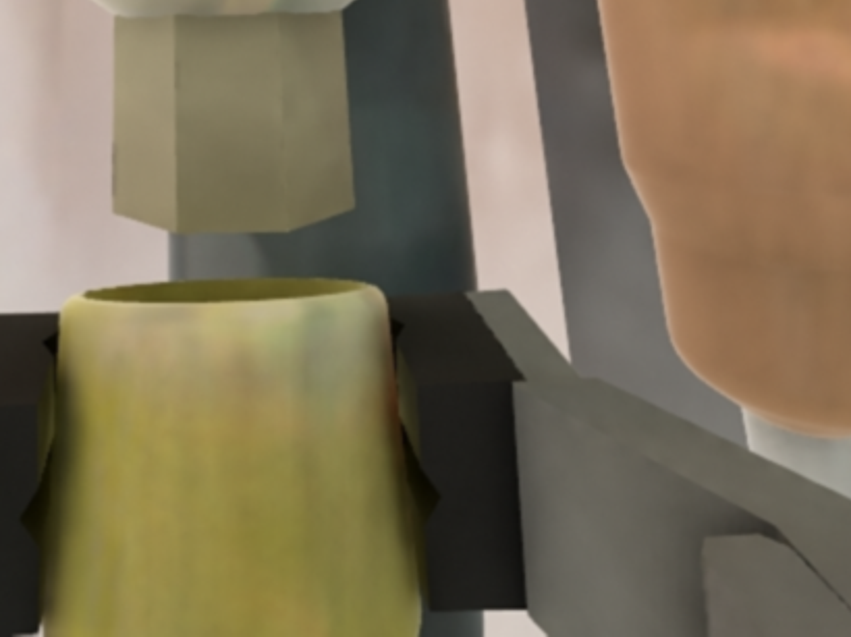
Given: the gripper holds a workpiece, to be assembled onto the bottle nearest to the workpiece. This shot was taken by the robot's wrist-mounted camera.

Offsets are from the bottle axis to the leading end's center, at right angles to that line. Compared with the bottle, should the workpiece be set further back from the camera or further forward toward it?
Further back
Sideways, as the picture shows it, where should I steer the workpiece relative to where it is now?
Further right
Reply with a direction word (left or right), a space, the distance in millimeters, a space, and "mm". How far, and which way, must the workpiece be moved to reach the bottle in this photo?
right 1.5 mm
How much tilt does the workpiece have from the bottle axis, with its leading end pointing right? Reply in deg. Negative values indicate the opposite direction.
0
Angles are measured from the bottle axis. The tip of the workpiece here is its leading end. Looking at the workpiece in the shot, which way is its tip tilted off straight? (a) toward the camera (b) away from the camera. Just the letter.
b
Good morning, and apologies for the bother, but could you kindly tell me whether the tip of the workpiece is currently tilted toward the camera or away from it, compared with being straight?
Away
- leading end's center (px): x=223, y=288
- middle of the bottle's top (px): x=233, y=198
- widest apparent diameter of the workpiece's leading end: 323 px
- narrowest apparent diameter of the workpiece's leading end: 26 px
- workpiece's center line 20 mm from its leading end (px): x=230, y=543
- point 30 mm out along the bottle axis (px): x=243, y=505
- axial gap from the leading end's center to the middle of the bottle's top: 7.5 mm
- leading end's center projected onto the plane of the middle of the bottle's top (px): x=221, y=211
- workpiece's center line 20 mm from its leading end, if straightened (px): x=229, y=513
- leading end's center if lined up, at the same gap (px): x=236, y=270
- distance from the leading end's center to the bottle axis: 5.6 mm
